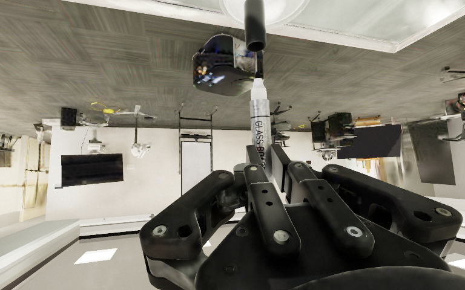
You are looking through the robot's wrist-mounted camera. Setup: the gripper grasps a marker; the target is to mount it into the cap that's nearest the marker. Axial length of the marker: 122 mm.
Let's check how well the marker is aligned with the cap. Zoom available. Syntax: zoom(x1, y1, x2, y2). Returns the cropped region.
zoom(190, 20, 290, 120)
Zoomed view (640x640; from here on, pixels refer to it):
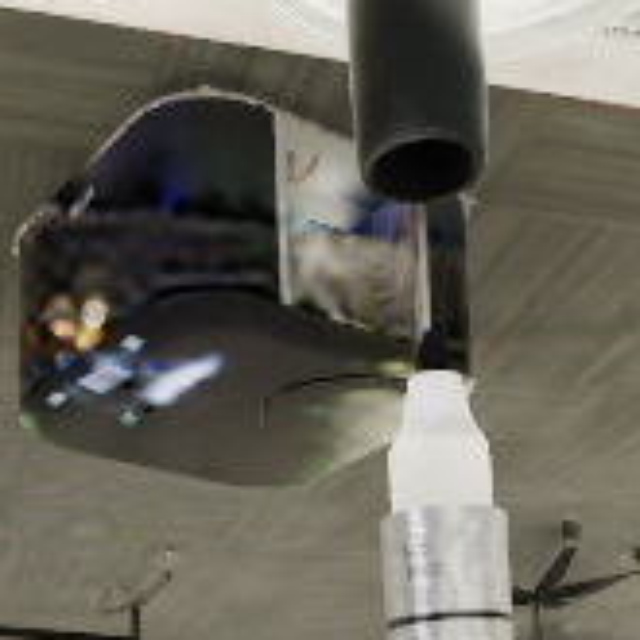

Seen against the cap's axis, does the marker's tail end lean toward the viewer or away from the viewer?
Away
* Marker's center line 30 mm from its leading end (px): (445, 564)
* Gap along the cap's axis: 20.4 mm

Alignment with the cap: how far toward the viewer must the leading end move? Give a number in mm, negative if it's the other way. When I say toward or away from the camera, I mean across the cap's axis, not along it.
1.7
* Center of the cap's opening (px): (422, 170)
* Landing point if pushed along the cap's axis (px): (422, 178)
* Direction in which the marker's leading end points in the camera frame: [-0.06, -1.00, 0.03]
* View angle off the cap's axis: 58°
